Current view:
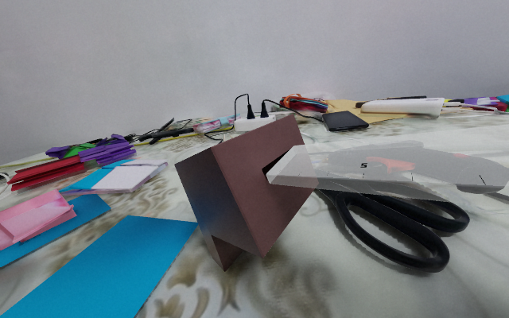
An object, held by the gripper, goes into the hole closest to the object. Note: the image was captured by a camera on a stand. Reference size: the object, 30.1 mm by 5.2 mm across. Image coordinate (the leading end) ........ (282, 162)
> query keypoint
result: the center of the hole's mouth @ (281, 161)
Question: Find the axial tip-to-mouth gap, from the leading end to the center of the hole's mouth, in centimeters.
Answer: 0.17 cm
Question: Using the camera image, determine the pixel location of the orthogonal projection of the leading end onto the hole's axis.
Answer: (284, 161)
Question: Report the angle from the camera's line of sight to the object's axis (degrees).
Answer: 57°
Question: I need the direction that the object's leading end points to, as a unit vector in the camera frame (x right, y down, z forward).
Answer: [-0.72, 0.03, 0.69]
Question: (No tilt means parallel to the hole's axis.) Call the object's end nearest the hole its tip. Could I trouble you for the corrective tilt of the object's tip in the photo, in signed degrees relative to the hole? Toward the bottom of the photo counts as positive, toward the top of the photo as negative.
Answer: +8°
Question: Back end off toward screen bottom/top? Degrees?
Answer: Toward screen bottom, 8°
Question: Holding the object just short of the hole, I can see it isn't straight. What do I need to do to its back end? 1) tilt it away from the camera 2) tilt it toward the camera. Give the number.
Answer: 2
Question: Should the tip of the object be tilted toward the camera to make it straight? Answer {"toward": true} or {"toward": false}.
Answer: {"toward": false}
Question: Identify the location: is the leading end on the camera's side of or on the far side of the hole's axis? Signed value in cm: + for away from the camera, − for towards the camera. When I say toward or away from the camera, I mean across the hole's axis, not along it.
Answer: -0.17
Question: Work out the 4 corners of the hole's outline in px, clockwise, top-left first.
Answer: (261, 169), (293, 146), (297, 155), (266, 180)
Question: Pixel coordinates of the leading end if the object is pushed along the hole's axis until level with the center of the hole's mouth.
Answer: (279, 163)
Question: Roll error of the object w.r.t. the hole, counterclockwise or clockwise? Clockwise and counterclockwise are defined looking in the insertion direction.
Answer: Counterclockwise
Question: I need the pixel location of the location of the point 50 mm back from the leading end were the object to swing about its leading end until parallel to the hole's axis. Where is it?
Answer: (426, 137)
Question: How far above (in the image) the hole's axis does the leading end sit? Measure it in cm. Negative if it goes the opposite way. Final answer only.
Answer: -0.07
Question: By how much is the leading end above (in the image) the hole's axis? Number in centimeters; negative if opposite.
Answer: -0.07
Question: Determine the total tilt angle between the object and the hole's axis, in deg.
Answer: 9°
